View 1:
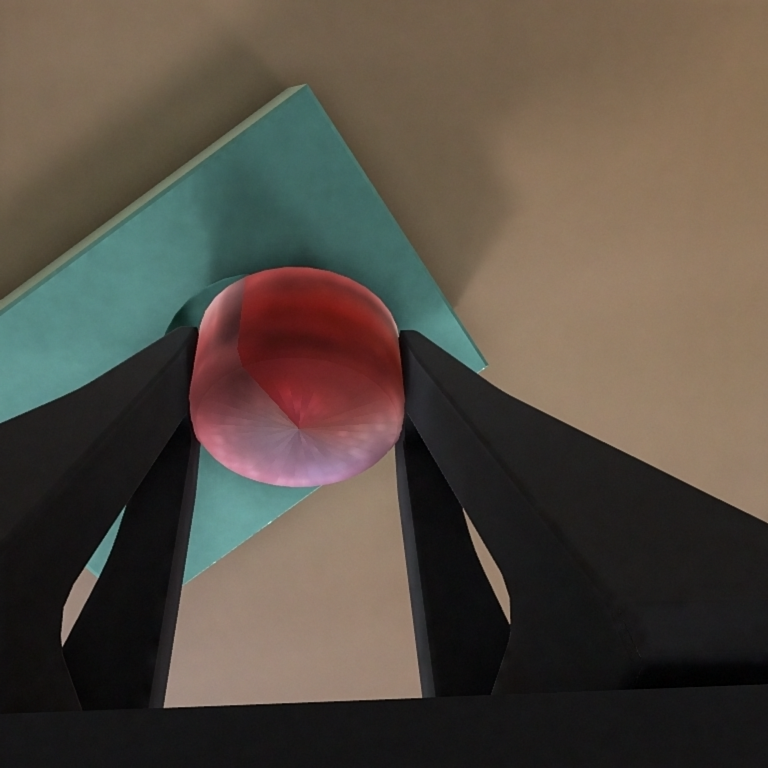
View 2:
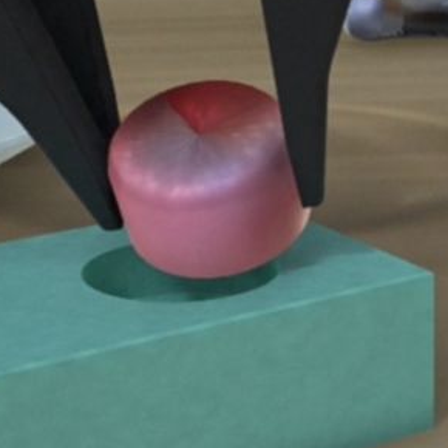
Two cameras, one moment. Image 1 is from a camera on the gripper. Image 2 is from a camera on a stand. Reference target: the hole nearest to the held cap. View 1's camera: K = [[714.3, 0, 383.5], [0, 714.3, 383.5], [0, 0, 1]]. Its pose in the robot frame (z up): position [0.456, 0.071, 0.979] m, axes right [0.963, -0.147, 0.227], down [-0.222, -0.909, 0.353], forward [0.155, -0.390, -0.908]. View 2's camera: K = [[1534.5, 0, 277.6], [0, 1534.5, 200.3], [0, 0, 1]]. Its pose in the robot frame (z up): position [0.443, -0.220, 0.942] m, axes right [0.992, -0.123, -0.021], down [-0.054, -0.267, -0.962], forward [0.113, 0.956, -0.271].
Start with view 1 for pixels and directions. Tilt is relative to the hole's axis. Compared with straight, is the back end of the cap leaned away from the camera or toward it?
Away from the camera
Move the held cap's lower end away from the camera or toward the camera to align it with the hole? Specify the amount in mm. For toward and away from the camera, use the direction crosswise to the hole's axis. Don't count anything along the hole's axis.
Away, 5 mm
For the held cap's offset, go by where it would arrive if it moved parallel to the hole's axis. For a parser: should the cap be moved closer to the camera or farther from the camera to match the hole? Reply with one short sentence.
It should be moved farther from the camera.
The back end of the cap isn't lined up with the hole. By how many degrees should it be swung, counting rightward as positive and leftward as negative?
+13°
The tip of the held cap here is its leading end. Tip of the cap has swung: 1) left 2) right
2
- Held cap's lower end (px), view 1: (300, 347)
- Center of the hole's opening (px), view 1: (260, 370)
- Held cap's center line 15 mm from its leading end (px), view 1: (300, 417)
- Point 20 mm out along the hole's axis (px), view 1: (270, 415)
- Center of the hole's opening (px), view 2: (180, 268)
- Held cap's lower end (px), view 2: (218, 211)
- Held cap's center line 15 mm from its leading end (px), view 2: (201, 144)
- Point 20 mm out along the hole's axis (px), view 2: (176, 154)
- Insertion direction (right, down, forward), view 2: [0.02, 0.96, 0.27]
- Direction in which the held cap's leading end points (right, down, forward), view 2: [0.17, 0.74, 0.66]
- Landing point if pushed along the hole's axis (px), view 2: (220, 256)
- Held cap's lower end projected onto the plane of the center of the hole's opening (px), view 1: (295, 332)
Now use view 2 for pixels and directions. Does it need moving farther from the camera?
No.
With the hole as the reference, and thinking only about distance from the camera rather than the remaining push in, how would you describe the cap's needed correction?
Closer to the camera
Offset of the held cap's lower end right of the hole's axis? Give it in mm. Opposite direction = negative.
7
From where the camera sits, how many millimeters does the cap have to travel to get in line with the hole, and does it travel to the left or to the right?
7 mm, to the left
